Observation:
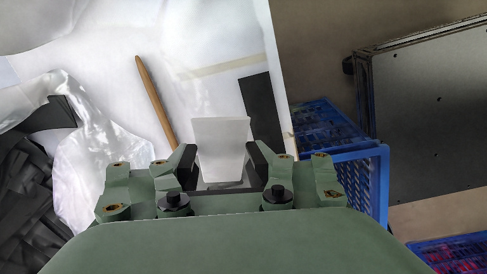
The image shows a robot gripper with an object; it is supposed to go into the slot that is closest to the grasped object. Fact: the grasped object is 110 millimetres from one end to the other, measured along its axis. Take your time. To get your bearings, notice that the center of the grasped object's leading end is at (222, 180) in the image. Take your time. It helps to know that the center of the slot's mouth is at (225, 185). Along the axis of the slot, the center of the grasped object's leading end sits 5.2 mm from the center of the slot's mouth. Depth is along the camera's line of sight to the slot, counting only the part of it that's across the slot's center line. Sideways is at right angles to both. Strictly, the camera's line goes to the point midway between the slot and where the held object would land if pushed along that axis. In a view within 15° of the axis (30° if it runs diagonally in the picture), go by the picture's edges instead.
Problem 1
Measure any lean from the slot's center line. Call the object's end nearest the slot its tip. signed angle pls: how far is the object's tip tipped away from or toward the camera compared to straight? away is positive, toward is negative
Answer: +27.3°

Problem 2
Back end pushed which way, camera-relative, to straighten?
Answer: Away from the camera.

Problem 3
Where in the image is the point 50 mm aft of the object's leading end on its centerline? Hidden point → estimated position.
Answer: (221, 159)

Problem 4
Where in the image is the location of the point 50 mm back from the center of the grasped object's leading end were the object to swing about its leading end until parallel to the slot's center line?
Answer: (204, 142)

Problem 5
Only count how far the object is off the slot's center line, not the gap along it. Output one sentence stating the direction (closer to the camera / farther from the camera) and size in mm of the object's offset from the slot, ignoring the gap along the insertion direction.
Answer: The object is 2.7 mm farther from the camera.

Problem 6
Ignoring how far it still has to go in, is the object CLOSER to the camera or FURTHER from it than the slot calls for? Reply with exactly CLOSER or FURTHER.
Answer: FURTHER

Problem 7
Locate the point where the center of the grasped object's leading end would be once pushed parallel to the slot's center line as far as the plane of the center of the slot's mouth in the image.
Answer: (224, 183)

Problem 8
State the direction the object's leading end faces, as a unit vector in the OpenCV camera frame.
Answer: [-0.06, 0.48, 0.88]

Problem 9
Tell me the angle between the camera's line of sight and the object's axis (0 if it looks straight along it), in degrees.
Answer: 18.9°

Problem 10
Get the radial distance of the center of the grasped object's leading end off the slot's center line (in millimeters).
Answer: 2.7 mm
